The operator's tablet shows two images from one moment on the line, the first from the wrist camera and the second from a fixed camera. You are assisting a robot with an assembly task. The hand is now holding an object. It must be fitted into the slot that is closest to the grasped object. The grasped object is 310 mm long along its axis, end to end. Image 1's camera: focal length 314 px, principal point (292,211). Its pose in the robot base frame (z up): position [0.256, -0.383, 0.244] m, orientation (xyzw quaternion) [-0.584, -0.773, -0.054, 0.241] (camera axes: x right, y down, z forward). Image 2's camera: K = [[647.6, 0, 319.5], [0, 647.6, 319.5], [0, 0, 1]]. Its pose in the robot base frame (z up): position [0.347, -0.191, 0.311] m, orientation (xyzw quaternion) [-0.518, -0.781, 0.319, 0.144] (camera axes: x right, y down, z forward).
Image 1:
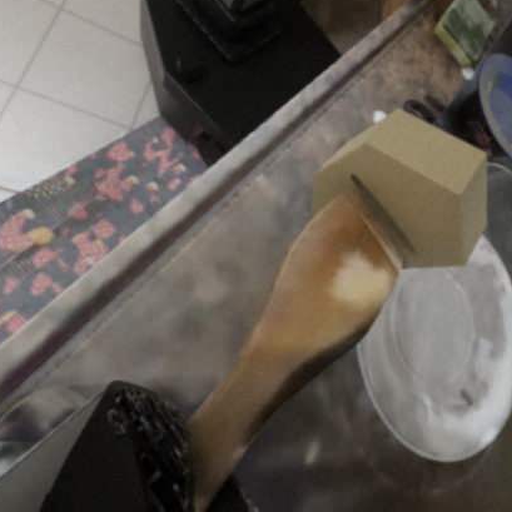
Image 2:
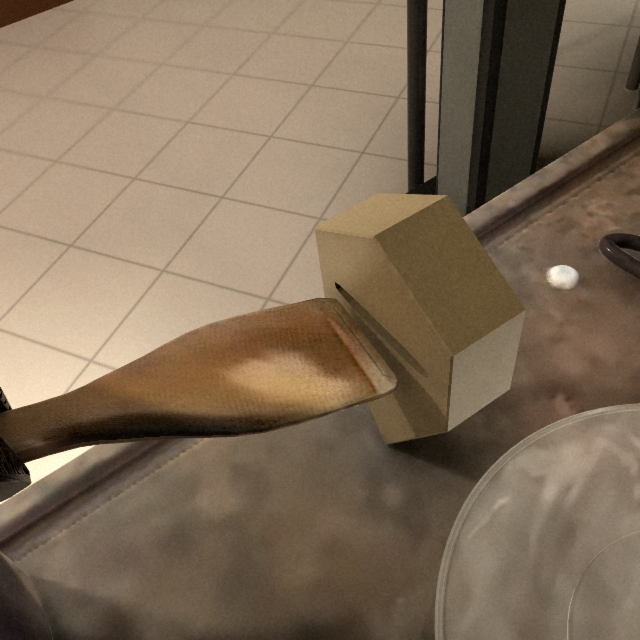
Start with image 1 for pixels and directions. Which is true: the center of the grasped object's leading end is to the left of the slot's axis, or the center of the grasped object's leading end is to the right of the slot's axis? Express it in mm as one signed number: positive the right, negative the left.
0

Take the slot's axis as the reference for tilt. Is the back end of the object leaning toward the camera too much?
Yes

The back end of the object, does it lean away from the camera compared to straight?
No

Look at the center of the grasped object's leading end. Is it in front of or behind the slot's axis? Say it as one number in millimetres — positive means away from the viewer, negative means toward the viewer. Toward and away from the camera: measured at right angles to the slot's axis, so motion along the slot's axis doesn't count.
2

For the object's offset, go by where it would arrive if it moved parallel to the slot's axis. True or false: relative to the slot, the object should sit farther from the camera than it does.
False
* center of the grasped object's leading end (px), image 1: (376,224)
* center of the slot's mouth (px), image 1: (384,215)
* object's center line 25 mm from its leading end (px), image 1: (359,247)
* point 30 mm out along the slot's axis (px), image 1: (357,249)
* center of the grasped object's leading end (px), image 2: (365,338)
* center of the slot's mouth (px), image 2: (378,327)
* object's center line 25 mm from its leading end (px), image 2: (313,353)
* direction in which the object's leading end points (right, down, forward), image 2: [0.88, -0.23, 0.42]
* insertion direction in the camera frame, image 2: [0.83, -0.48, 0.29]
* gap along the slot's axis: 7 mm
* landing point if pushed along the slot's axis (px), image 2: (379,330)
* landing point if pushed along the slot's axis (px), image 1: (382,216)

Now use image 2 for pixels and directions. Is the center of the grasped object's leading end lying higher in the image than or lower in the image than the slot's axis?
lower

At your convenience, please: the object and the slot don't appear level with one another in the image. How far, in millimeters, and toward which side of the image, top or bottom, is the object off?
Toward the bottom, 1 mm
